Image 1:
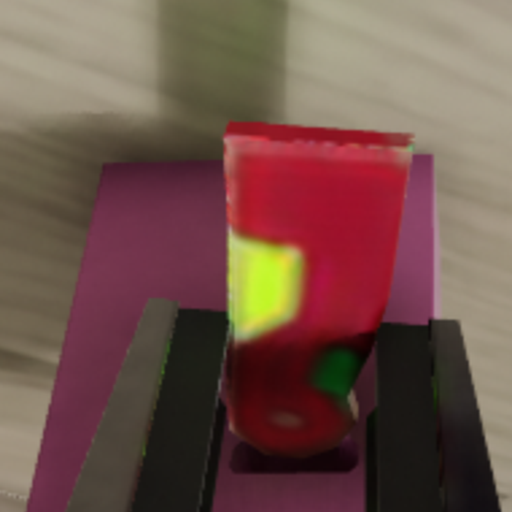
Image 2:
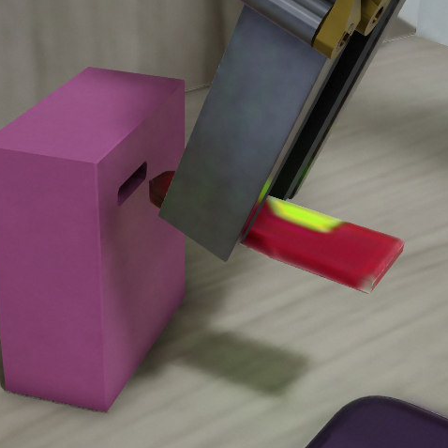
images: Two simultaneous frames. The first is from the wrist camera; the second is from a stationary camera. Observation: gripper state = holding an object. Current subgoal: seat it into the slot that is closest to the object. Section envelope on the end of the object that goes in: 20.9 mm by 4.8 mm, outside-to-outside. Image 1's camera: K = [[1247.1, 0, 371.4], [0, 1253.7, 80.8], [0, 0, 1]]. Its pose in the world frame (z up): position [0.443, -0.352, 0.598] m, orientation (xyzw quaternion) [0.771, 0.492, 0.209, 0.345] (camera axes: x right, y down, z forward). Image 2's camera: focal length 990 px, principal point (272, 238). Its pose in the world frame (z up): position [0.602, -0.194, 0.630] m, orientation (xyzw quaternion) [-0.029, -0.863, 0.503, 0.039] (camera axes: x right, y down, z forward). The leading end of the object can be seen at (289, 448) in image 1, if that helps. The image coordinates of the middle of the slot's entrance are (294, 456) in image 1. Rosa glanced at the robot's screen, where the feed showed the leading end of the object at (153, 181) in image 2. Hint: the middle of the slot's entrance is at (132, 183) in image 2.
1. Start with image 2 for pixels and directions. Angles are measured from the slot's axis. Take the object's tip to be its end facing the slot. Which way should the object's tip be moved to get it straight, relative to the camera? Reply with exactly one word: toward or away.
toward
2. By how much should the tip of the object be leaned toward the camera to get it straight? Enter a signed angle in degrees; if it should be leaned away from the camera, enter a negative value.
6°
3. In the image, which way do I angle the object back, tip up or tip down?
Tip down
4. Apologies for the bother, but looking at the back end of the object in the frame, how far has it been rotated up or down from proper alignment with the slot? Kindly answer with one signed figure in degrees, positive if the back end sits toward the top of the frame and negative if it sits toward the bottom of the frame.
-9°
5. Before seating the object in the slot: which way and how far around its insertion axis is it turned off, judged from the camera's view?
counterclockwise 2°
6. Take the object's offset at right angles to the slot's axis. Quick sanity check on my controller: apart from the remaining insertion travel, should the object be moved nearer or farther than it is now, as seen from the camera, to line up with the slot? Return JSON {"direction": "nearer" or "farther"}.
{"direction": "farther"}
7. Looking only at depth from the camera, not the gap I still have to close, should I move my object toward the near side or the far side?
Toward the far side.
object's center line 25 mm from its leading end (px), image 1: (297, 356)
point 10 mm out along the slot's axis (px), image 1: (286, 428)
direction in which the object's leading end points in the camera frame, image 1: [-0.09, 0.74, 0.67]
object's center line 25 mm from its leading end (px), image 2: (231, 209)
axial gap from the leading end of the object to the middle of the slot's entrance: 6.4 mm
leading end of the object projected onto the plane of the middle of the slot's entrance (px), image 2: (132, 178)
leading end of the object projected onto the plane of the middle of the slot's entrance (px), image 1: (294, 465)
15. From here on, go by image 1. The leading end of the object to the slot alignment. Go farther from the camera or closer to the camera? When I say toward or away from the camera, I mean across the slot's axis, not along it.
farther
